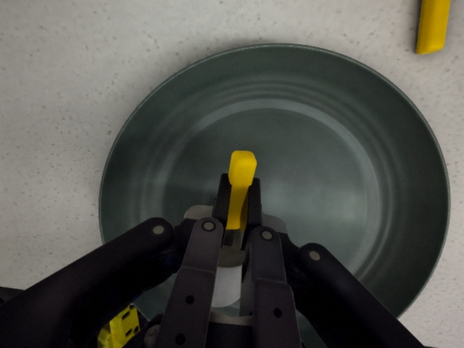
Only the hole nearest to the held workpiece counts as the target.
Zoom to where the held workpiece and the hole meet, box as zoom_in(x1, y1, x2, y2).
zoom_in(180, 170, 280, 270)
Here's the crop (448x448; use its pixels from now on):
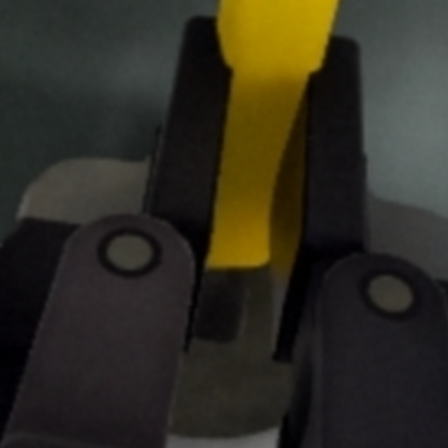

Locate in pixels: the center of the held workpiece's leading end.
(226, 242)

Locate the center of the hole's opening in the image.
(199, 299)

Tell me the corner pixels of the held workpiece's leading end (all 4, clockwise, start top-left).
(183, 214), (257, 212), (270, 272), (192, 275)

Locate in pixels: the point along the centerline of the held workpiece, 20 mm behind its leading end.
(247, 143)

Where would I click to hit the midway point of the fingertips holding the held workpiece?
(263, 84)

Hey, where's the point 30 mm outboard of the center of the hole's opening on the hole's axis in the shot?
(230, 139)

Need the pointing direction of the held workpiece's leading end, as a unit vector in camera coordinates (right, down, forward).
[-0.15, 0.80, 0.58]

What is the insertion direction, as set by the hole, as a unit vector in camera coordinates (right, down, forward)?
[-0.15, 0.84, 0.52]

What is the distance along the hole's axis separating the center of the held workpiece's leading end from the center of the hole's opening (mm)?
7.6 mm

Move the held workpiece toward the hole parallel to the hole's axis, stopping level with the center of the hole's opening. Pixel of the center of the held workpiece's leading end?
(218, 279)

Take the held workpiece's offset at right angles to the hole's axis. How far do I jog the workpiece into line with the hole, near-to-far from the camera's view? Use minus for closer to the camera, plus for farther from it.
-4.7 mm

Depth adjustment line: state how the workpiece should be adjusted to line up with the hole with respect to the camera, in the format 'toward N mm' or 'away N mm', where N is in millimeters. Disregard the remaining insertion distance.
toward 4.7 mm

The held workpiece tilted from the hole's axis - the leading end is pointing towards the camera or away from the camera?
Away

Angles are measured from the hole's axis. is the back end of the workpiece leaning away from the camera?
no

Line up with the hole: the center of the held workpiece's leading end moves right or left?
Left

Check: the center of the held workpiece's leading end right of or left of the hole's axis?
Right

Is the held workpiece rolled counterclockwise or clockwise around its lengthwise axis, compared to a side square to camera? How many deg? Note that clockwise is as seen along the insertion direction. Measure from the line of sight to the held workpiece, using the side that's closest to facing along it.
Counterclockwise, 18°

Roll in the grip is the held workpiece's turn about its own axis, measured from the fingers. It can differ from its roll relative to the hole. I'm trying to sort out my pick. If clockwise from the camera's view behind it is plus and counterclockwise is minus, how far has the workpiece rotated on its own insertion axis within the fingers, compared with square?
-14°

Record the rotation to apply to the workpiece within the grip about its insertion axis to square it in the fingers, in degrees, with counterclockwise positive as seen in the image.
-14°

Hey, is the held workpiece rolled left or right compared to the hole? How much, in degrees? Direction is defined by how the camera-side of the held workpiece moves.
Right, 14°

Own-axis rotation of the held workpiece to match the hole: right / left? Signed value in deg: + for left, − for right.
14
